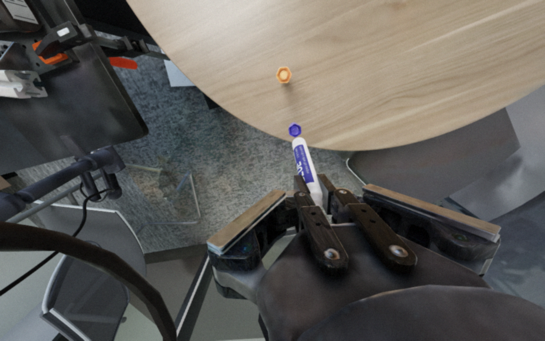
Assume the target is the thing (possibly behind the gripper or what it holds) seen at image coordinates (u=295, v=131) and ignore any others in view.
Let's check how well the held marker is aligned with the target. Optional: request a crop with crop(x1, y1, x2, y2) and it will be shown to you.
crop(250, 100, 350, 200)
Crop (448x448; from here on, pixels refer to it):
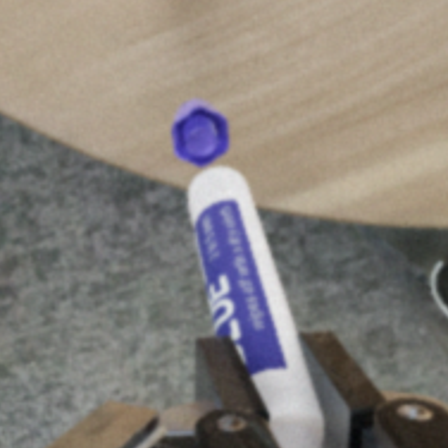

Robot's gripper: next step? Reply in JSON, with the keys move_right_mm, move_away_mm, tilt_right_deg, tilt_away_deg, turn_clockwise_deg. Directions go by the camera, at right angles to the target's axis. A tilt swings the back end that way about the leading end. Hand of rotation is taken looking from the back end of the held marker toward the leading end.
{"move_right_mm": -0.5, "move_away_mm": -6.0, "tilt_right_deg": 0, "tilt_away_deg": -14, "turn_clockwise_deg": 0}

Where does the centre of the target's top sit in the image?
[201, 142]

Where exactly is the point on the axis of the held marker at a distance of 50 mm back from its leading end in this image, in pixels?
[247, 305]

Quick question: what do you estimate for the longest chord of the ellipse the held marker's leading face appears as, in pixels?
61 px

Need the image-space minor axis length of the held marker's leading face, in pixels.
51 px

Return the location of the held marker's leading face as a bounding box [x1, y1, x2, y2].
[187, 166, 247, 218]

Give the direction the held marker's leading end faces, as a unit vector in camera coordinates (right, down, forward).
[-0.03, -0.65, 0.76]

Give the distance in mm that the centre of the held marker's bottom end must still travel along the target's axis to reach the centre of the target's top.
Can't tell exactly at this size: roughly 22 to 49 mm. A closer look would settle it.

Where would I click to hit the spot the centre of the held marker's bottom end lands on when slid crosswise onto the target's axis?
[210, 173]

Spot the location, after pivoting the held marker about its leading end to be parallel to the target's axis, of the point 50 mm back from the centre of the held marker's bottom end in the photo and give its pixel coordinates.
[236, 263]

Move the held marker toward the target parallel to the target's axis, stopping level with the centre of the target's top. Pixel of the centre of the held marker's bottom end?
[208, 159]

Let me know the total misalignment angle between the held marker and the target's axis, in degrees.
14°

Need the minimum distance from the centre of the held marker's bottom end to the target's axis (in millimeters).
6 mm
